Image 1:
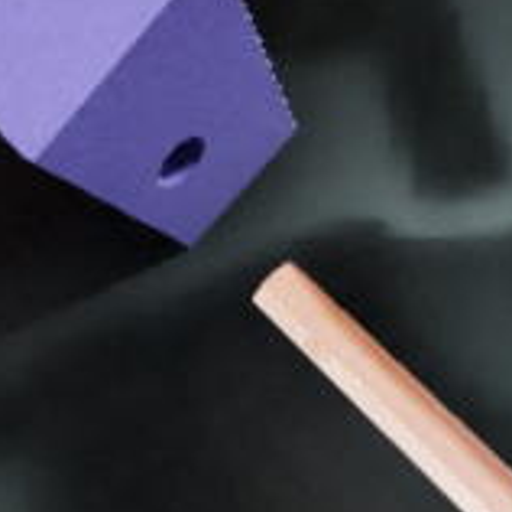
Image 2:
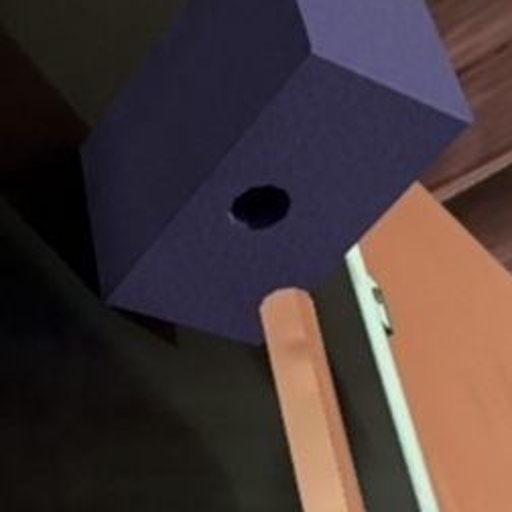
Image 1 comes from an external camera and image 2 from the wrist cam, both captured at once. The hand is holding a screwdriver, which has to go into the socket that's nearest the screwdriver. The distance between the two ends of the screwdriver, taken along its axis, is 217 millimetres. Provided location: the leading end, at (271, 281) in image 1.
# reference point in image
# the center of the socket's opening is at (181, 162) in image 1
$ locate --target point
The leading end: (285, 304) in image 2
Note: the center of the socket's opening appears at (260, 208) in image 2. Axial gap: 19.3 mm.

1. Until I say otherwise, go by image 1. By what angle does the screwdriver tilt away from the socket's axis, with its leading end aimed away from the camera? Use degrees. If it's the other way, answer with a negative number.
1
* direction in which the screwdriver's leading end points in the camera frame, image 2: [-0.23, -0.73, 0.64]
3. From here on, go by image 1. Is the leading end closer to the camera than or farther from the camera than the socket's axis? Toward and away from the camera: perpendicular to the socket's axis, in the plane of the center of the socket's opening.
closer
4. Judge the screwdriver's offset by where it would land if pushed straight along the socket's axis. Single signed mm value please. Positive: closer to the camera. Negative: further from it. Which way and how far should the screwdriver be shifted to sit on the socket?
-2.9
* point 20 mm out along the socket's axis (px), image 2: (292, 330)
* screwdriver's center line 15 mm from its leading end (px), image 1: (373, 381)
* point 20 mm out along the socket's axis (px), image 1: (298, 270)
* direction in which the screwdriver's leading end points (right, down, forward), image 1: [-0.66, -0.68, 0.34]
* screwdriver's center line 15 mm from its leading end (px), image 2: (312, 408)
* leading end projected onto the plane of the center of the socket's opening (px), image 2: (255, 186)
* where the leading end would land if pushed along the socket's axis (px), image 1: (158, 173)
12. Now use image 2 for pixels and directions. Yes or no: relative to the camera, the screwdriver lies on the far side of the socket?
No
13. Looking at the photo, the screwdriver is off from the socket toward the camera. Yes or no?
Yes
